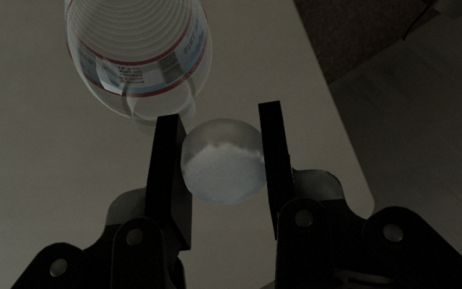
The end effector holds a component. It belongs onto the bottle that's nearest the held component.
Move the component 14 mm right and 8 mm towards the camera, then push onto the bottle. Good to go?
Not yet. That move goes the wrong way. Tilt the component's rear end 16 degrees right and 9 degrees away from the camera, pivoting on its leading end. Shift the component 14 mm left and 8 mm towards the camera. Then push it straight on.
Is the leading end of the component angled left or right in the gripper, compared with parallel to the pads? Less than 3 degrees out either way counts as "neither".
neither
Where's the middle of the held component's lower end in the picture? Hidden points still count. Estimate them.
[224, 152]
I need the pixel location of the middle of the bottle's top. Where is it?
[165, 113]
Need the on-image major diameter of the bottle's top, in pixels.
64 px
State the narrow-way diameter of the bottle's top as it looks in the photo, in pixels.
50 px
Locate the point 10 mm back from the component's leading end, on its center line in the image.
[224, 173]
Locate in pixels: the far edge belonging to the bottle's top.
[174, 135]
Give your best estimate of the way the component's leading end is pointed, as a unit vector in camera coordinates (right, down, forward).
[-0.02, -0.62, 0.78]
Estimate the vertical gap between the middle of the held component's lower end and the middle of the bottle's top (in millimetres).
21 mm
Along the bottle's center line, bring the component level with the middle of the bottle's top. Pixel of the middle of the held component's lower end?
[207, 114]
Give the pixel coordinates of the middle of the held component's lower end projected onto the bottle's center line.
[178, 153]
